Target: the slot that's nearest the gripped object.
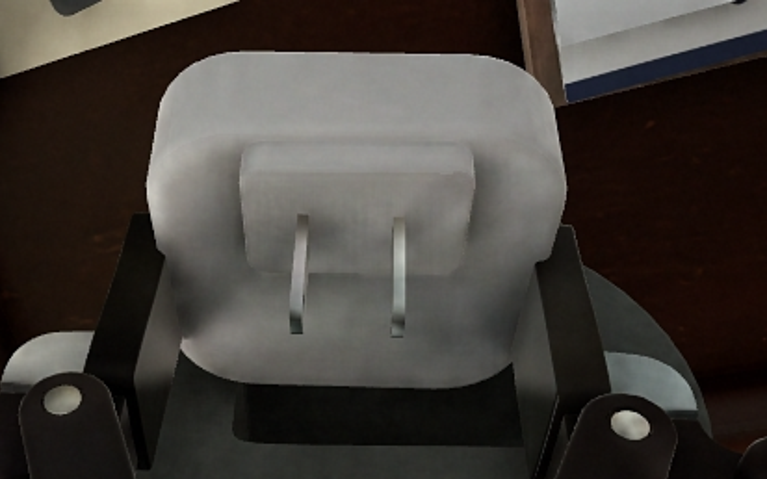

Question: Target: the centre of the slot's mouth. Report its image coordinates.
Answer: [404, 396]
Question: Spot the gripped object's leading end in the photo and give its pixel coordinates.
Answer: [345, 343]
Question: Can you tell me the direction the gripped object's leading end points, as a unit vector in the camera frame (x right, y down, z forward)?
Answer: [0.02, 0.52, 0.85]
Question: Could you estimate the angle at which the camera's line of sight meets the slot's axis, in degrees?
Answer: 41°
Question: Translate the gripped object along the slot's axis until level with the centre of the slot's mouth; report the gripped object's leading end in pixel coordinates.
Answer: [345, 356]
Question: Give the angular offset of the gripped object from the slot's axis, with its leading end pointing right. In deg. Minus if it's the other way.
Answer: -2
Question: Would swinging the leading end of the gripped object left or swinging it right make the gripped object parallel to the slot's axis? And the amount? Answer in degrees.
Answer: right, 2°
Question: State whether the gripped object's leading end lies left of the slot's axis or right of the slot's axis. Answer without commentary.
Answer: left
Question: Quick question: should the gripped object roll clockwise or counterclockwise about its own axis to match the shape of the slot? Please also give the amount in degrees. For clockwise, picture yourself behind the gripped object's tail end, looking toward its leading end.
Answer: counterclockwise, 1°
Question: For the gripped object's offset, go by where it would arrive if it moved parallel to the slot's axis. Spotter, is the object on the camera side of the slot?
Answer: No
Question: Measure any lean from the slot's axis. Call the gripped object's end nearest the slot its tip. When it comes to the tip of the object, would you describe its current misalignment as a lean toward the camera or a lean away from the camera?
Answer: Away
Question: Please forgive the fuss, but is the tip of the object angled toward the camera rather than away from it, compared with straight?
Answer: No
